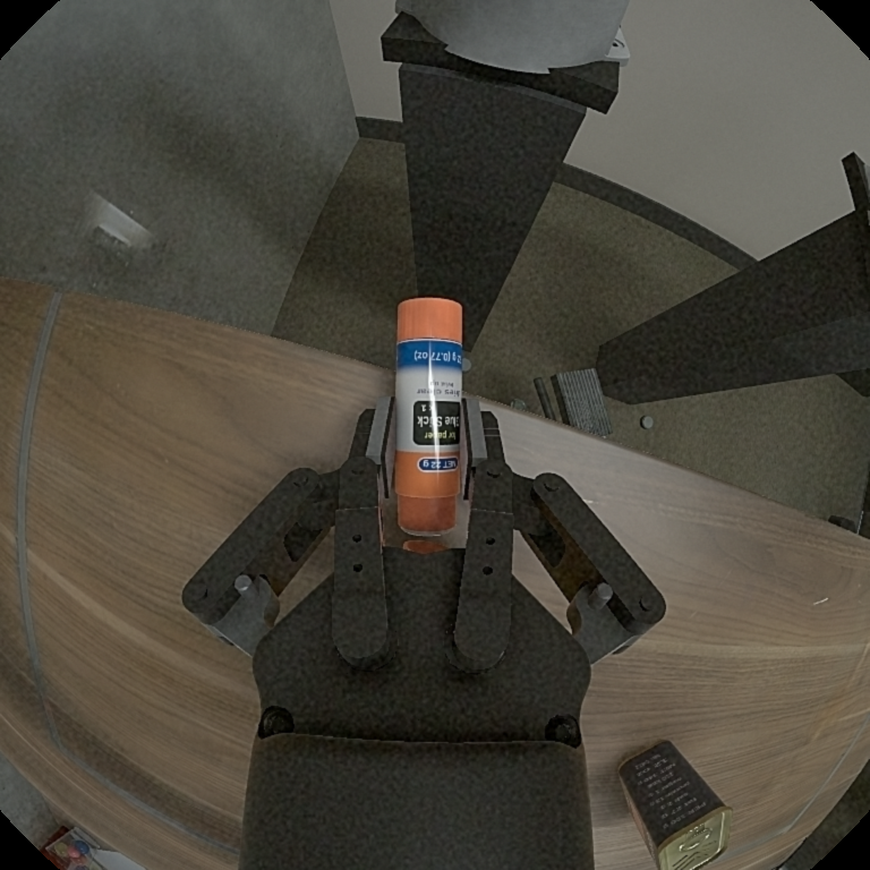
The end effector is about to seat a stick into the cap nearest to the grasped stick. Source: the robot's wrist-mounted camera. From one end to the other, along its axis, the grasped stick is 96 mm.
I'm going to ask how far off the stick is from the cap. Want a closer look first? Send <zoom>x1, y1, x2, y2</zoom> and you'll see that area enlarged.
<zoom>270, 340, 570, 640</zoom>
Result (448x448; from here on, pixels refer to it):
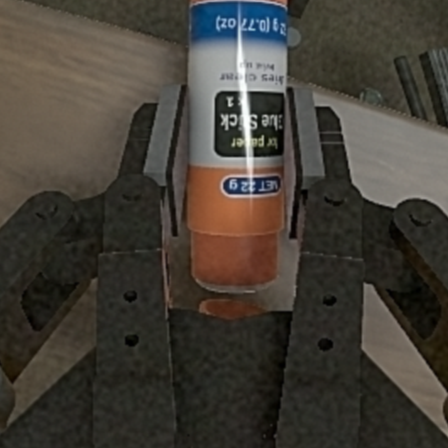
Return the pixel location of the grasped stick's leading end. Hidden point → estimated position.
(234, 282)
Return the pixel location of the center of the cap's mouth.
(242, 312)
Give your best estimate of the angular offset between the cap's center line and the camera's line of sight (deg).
74
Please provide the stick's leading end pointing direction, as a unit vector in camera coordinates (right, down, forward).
[-0.01, 1.00, 0.05]
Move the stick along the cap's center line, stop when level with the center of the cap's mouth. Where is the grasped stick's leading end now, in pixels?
(225, 325)
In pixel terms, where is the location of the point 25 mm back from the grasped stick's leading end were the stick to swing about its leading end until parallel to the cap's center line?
(253, 198)
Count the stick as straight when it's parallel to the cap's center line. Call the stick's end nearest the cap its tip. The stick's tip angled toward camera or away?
away
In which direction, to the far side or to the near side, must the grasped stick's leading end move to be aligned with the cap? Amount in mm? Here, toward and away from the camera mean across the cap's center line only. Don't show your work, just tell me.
17.2 mm to the far side
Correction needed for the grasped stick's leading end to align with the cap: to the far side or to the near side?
far side
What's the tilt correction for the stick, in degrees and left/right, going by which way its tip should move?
11° left
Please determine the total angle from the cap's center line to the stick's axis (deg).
12
